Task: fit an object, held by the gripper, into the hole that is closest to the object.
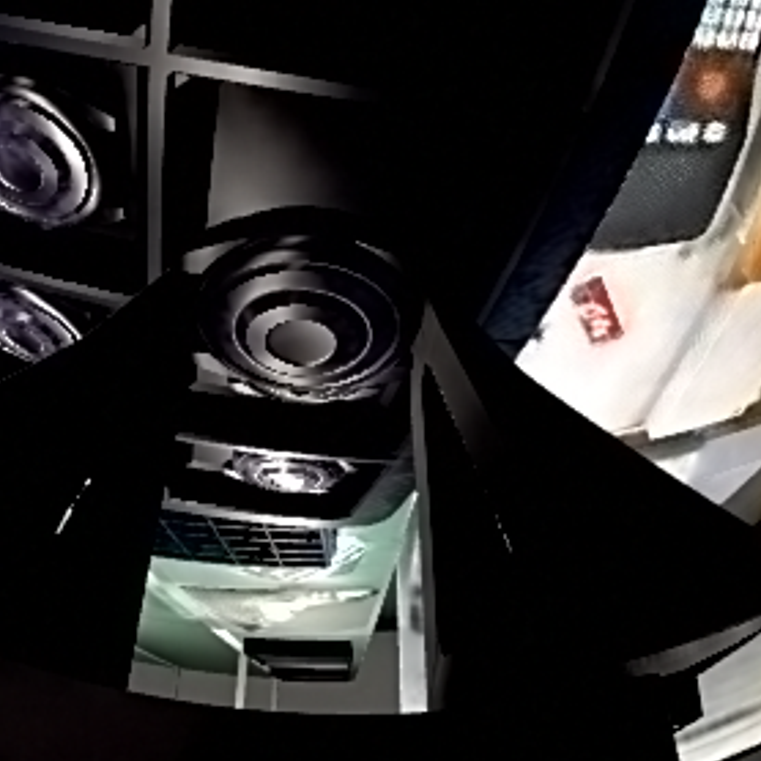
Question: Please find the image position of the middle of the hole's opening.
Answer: (347, 241)

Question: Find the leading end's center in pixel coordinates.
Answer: (305, 290)

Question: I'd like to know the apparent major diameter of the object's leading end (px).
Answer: 225 px

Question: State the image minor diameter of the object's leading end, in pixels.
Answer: 159 px

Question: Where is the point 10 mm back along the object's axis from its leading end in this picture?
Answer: (302, 331)

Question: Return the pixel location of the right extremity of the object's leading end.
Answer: (418, 291)

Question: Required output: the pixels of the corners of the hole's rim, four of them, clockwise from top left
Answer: (168, 72), (577, 135), (468, 346), (162, 310)

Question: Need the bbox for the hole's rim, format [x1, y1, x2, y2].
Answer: [162, 72, 577, 346]

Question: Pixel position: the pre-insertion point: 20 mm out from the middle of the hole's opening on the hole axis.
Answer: (347, 328)

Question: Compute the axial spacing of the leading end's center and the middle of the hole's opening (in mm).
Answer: 9.4 mm

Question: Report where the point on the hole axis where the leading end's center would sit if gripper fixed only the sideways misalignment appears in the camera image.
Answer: (347, 279)

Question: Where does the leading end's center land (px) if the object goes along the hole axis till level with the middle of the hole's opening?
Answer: (307, 252)

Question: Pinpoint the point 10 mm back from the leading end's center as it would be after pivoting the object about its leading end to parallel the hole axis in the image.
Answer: (303, 335)

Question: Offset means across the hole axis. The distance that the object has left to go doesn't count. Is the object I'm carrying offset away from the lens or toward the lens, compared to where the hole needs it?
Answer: It's offset away from the lens.

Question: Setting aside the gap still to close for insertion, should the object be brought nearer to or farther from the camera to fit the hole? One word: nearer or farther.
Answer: nearer

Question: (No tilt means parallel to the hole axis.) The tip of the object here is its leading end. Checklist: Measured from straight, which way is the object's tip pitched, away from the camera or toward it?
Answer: The tip is pitched 6° away from the camera.

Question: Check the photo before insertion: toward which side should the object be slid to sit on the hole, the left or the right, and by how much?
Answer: The right, 7.2 mm

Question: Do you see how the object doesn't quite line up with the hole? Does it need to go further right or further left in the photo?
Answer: It needs to go further right.
